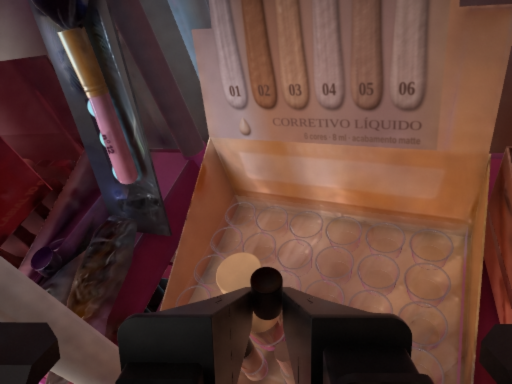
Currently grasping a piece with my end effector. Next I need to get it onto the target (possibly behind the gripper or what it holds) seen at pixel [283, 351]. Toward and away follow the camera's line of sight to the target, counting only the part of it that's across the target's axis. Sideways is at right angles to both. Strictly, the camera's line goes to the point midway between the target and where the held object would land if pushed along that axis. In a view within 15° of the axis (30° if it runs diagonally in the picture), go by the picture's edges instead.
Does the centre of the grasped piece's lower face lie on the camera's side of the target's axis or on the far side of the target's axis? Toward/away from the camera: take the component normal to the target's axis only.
far side
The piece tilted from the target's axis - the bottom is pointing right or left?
left
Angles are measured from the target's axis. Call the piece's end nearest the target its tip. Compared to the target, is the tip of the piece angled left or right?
Left.
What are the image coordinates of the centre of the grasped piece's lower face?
(267, 307)
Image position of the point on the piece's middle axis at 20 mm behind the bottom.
(266, 283)
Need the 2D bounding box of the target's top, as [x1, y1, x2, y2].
[274, 341, 293, 361]
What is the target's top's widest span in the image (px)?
21 px
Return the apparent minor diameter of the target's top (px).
20 px
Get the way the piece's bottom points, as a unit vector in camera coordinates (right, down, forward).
[0.05, 0.75, 0.66]
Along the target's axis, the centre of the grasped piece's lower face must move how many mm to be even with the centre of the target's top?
35 mm
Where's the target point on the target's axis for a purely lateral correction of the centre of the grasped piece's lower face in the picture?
(269, 322)
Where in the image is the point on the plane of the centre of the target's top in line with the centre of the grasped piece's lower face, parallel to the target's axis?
(281, 336)
